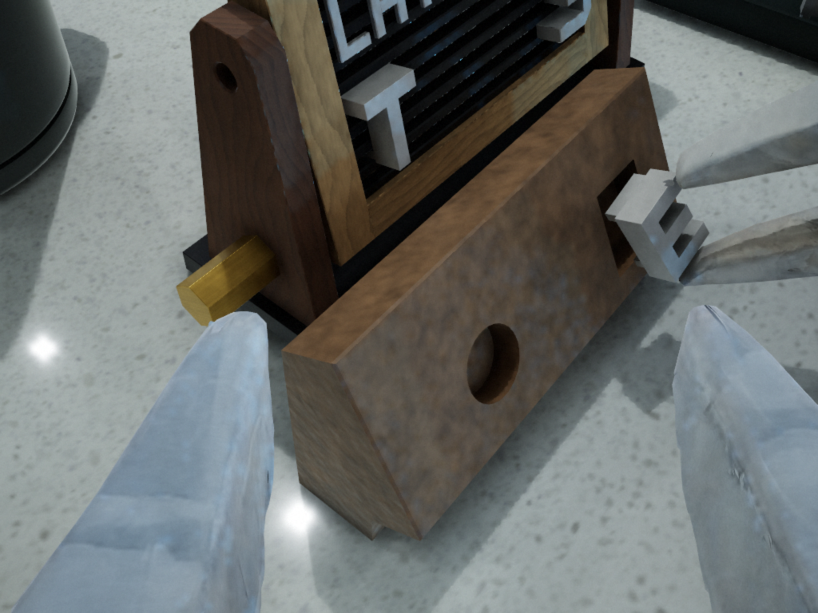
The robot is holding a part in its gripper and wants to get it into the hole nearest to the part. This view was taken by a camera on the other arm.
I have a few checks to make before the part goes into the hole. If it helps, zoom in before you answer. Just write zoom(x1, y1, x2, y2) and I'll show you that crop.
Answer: zoom(560, 100, 750, 290)
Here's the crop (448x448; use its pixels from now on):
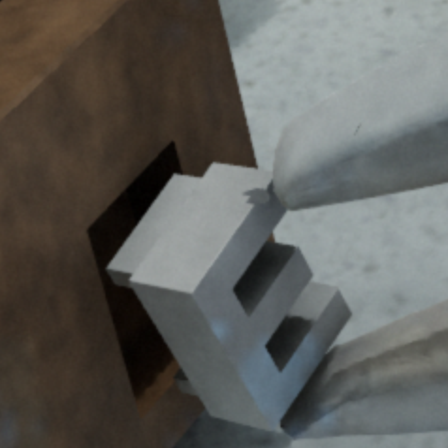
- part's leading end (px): [177, 284]
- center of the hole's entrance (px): [157, 280]
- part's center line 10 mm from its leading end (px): [234, 296]
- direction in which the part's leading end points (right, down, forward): [-0.61, -0.23, 0.76]
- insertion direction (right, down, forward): [-0.71, -0.13, 0.69]
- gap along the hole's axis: 3.6 mm
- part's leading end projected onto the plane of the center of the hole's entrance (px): [155, 283]
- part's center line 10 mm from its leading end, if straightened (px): [240, 289]
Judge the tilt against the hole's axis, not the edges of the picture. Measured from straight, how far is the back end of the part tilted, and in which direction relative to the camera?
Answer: 6.9°, toward the camera
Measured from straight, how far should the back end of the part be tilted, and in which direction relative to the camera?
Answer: 6.9°, away from the camera
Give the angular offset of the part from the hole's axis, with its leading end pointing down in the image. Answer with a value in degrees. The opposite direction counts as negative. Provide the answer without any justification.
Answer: -5.6
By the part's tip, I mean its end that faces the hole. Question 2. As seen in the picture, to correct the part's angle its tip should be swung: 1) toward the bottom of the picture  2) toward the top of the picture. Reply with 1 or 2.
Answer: 1
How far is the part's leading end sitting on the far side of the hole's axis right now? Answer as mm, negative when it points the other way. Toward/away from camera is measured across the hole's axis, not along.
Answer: -0.5
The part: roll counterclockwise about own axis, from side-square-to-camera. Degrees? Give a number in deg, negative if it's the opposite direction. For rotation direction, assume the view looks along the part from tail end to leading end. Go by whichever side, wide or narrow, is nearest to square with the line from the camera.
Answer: -33.8
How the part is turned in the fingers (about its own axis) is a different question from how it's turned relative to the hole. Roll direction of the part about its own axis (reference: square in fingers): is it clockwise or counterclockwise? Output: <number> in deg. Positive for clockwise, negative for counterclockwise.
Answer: -9.0
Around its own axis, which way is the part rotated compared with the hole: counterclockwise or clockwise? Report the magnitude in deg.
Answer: 17.0 degrees counterclockwise
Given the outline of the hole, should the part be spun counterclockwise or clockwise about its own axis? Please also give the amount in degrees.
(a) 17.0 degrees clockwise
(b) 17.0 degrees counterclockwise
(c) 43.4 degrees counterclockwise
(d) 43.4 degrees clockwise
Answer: a
